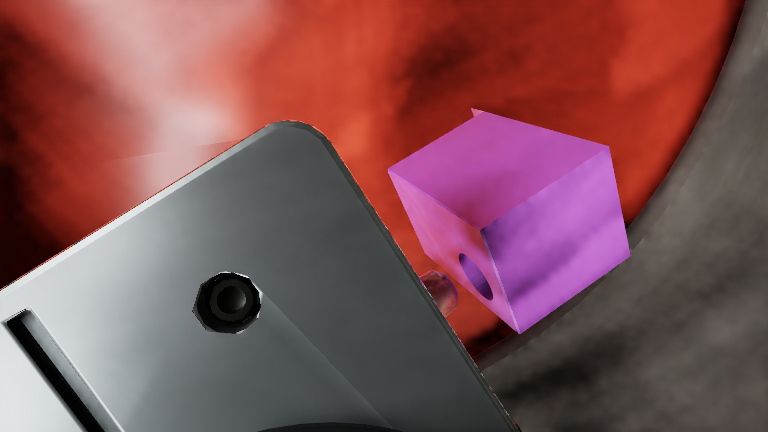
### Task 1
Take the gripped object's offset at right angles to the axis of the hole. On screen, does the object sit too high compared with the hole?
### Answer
Yes
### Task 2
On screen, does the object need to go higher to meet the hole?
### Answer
No
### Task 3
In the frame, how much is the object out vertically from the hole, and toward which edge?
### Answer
2 mm, toward the top edge
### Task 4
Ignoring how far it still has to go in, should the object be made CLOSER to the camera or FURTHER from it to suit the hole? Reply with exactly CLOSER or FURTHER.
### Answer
FURTHER
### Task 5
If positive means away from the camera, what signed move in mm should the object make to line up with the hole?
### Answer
+2 mm
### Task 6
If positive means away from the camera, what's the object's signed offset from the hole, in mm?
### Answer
-2 mm
